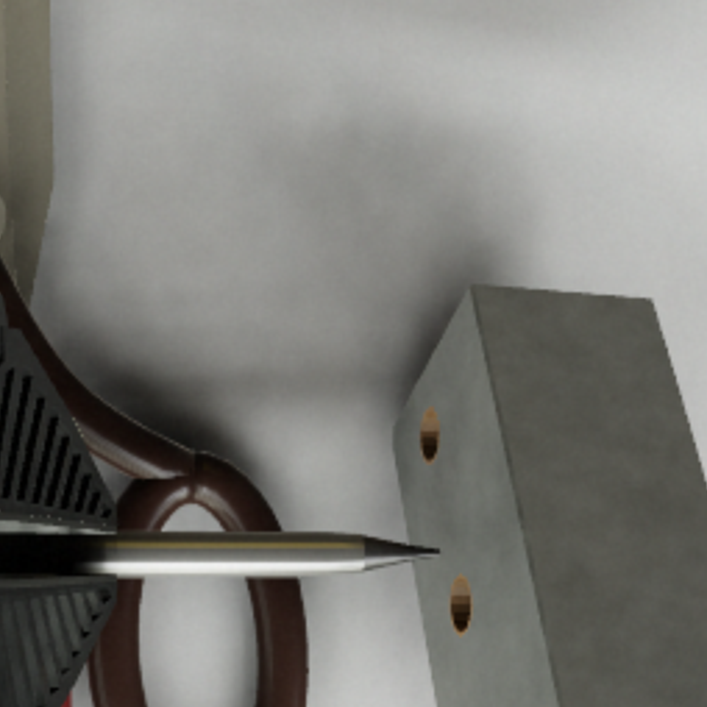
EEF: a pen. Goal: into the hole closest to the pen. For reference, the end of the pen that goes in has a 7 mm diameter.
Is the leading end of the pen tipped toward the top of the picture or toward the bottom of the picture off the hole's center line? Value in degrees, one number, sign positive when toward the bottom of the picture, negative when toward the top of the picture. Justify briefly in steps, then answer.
Leading end at (440, 552)
50 mm back along its center line: (141, 554)
If it were straight, that would be at (143, 550)
The difference has a component of 3.4 px toward the bottom of the picture
At about 6.29 px/mm, that's 3.4 / 6.29 = 0.5 mm
Its tail end leans asin(0.5 / 50) = 1° that way, so its leading end points toward the top of the picture
=> -1
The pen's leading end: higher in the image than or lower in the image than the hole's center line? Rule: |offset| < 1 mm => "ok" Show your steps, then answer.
Leading end at (440, 552), hole at (460, 605)
Gap along the axis ≈ 1.8 mm
Pushed straight in, it lands at (450, 552)
Its miss has a component of 52.5 px toward the top of the picture
Scale that way ≈ 5.97 px/mm
Offset = 52.5 / 5.97 = 8.8 mm
=> higher
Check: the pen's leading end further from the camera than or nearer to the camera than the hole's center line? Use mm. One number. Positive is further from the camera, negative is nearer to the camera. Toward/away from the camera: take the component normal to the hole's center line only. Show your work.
Leading end at (440, 552), hole at (460, 605)
Gap along the axis ≈ 1.8 mm
Pushed straight in, it lands at (450, 552)
Its miss has a component of 9.4 px further from the camera
Scale that way ≈ 2.17 px/mm
Offset = 9.4 / 2.17 = 4.3 mm
=> 4.3
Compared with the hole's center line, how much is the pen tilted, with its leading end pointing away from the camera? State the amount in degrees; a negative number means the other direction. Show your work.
If it were straight, the pen would be seen about 69° from end-on
It's seen about 73° from end-on
Its tail end leans 73 - 69 = 4° further from the camera, so its leading end points nearer to the camera
=> -4
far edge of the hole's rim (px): (450, 604)
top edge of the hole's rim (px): (460, 577)
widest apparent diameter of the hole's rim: 54 px
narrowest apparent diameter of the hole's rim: 20 px
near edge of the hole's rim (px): (470, 605)
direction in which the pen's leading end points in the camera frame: [0.95, 0.02, 0.31]
